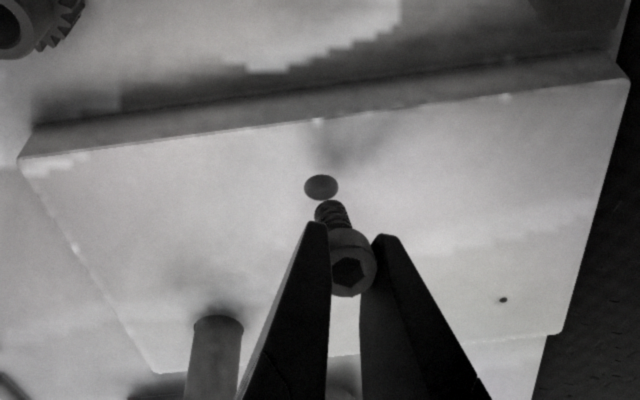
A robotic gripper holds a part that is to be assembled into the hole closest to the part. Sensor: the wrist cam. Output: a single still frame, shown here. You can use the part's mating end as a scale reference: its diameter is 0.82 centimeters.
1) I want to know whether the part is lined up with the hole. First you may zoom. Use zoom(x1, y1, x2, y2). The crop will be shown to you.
zoom(260, 120, 480, 340)
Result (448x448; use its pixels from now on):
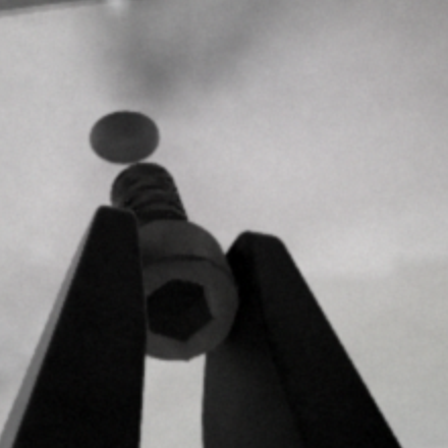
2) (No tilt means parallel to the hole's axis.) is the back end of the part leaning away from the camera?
no
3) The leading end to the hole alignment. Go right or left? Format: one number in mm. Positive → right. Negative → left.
-1.9
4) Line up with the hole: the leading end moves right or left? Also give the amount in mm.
left, 1.9 mm
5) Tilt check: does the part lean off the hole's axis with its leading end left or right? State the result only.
left
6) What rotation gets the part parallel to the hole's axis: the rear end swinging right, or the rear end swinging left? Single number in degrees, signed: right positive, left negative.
-6
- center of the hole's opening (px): [124, 138]
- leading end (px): [142, 190]
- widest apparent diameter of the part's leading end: 67 px
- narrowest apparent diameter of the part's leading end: 59 px
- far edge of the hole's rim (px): [126, 163]
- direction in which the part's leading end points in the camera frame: [-0.11, -0.40, 0.91]
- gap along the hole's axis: 9.6 mm
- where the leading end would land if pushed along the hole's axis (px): [139, 139]
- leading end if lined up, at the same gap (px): [126, 189]
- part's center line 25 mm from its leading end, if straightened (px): [151, 351]
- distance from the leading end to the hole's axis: 1.9 mm
